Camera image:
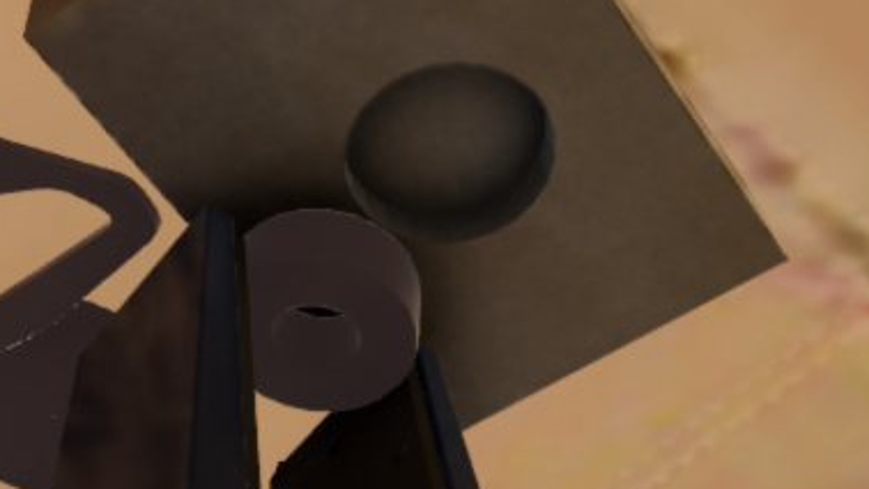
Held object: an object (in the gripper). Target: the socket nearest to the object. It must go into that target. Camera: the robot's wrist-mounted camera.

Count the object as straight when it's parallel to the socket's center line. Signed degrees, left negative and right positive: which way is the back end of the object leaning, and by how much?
-9°
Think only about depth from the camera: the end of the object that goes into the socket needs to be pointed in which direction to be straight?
Away from the camera
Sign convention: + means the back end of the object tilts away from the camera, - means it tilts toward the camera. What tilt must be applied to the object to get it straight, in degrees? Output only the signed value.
-4
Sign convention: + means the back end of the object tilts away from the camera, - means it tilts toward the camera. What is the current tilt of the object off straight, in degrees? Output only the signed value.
+4
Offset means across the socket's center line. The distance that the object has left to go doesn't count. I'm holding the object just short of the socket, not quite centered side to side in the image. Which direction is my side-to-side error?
Leftward.
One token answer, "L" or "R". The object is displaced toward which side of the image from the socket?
L
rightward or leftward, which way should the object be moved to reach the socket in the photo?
rightward
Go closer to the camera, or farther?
Closer.
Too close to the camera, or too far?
Too far.
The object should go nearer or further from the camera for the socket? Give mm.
Nearer, 12.5 mm.
